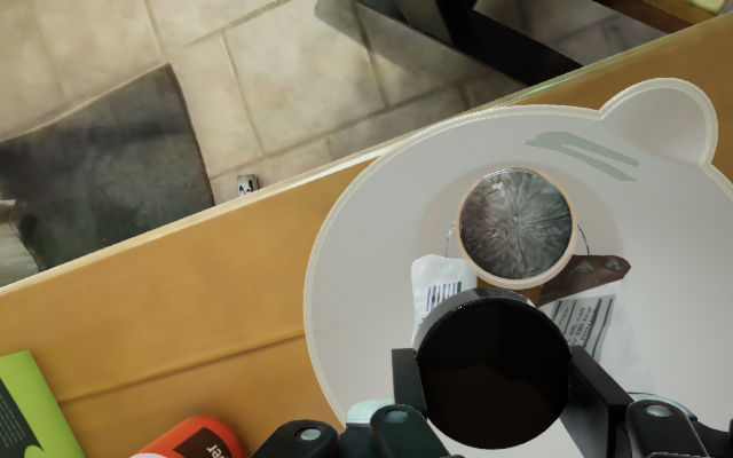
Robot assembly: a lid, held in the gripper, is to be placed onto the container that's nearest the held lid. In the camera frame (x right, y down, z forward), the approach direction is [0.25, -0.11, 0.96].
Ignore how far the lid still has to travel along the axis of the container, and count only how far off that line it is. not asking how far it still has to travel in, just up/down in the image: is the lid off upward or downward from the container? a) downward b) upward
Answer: a
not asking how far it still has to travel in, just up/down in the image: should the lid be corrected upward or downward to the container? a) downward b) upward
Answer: b
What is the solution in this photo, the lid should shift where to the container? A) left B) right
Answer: B
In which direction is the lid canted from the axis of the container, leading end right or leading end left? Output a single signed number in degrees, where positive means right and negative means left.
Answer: -14
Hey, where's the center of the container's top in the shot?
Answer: [514, 226]
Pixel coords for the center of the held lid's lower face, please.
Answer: [485, 359]
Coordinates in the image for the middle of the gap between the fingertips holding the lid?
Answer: [485, 373]
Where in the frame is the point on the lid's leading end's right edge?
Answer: [560, 359]
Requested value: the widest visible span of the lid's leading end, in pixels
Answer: 150 px
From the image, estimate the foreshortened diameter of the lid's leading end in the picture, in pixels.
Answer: 141 px
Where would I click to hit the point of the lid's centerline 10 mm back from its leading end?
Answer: [492, 372]
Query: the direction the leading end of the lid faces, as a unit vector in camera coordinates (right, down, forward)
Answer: [0.02, -0.14, 0.99]
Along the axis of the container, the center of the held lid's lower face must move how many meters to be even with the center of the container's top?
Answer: Hard to tell from nearly end-on: probably 0.0290 to 0.0500 m. A look from the side would settle it.
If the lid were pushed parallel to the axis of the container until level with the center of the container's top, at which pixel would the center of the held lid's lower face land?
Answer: [490, 320]
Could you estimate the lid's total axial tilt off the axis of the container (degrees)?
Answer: 14°
